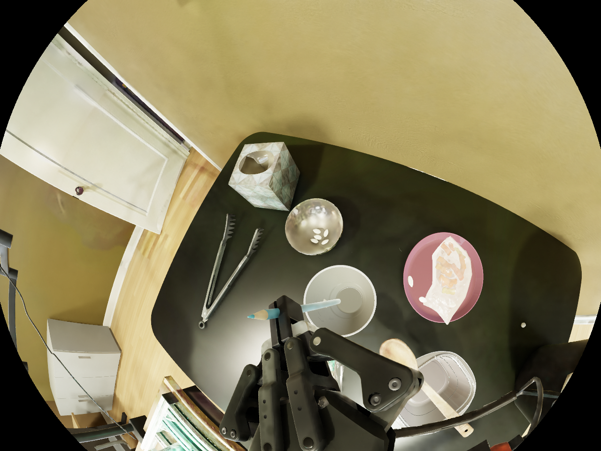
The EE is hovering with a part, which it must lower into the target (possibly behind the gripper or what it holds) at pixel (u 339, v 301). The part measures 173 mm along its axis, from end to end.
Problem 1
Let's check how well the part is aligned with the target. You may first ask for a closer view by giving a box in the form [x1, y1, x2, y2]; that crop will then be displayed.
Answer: [260, 210, 380, 330]
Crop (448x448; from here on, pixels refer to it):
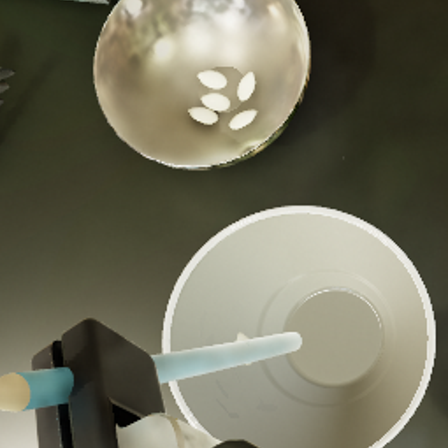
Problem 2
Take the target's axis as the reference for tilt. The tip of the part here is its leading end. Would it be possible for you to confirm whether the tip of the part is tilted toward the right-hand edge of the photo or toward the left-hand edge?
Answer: It is tilted toward the right-hand edge.
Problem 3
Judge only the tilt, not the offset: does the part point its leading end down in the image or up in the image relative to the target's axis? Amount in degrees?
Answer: 3° up
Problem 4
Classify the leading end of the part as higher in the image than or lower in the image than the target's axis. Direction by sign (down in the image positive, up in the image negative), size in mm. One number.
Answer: 0.0
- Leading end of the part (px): (293, 341)
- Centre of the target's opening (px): (295, 341)
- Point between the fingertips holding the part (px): (94, 355)
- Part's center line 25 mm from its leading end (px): (270, 346)
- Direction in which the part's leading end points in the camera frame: [0.46, 0.26, 0.85]
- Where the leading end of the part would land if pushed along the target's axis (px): (295, 341)
